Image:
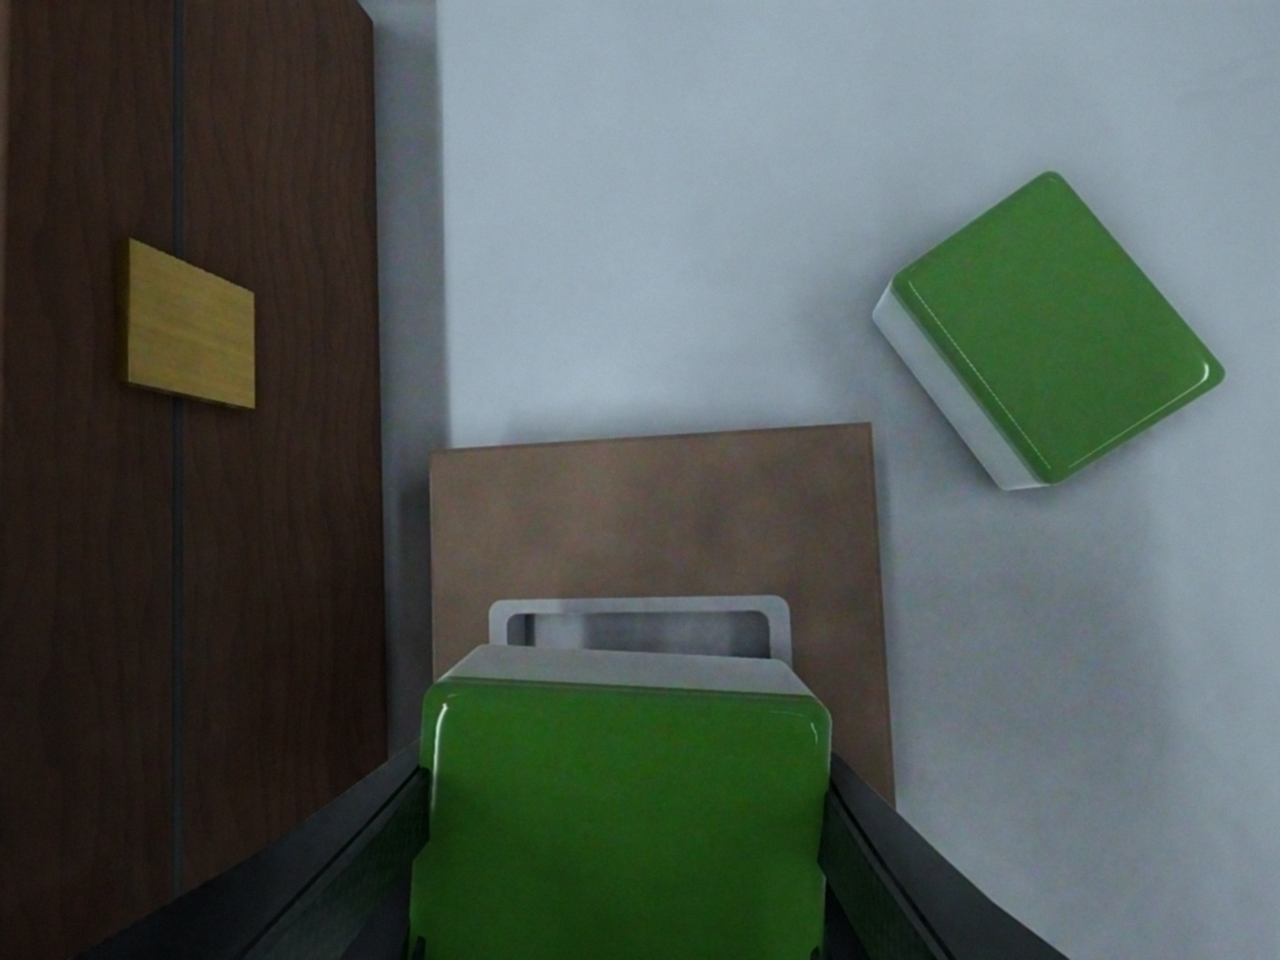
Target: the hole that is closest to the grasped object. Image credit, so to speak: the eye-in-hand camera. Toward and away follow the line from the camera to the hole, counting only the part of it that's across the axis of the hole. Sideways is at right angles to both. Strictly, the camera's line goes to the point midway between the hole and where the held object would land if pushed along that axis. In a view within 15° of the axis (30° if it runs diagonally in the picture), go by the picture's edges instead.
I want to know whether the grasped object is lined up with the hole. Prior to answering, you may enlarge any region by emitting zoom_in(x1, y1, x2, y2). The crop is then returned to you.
zoom_in(410, 460, 910, 960)
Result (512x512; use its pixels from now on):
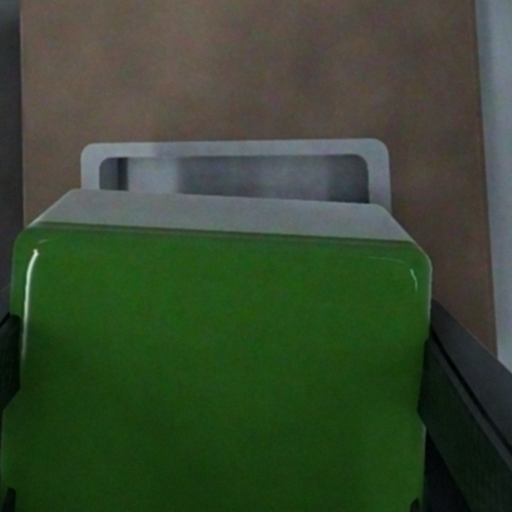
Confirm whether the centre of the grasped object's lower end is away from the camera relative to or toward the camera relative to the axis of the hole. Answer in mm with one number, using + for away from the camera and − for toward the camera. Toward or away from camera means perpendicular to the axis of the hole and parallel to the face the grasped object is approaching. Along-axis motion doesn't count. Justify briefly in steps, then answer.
Leading end at [220, 310], hole at [231, 257]
Gap along the axis ≈ 21.2 mm
Pushed straight in, it lands at [242, 268]
Its miss has a component of 3.4 px away from the camera
Scale that way ≈ 5.09 px/mm
Offset = 3.4 / 5.09 = 0.7 mm
Answer: +0.7
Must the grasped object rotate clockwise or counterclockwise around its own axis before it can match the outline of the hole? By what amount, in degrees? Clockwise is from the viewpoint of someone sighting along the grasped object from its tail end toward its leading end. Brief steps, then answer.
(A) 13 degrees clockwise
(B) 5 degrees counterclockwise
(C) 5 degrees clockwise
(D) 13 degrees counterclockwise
Across its leading end, its midline runs from [60, 301] to [381, 319]
Matched to the hole, that would run from [60, 317] to [380, 304]
So it's rolled about 5° clockwise
Answer: B
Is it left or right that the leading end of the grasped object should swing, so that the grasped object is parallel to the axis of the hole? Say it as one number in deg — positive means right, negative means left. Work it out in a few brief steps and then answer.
Leading end at [220, 310]
20 mm back along its center line: [216, 373]
If it were straight, that would be at [189, 369]
The difference has a component of 25.5 px right
At about 7.89 px/mm, that's 25.5 / 7.89 = 3.2 mm
Its tail end leans asin(3.2 / 20) = 9° that way, so its leading end points left
Answer: +9
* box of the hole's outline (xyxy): [98, 153, 378, 366]
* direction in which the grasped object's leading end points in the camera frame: [0.00, 0.04, 1.00]
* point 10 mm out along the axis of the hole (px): [221, 274]
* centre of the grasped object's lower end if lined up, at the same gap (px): [207, 296]
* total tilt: 10 degrees
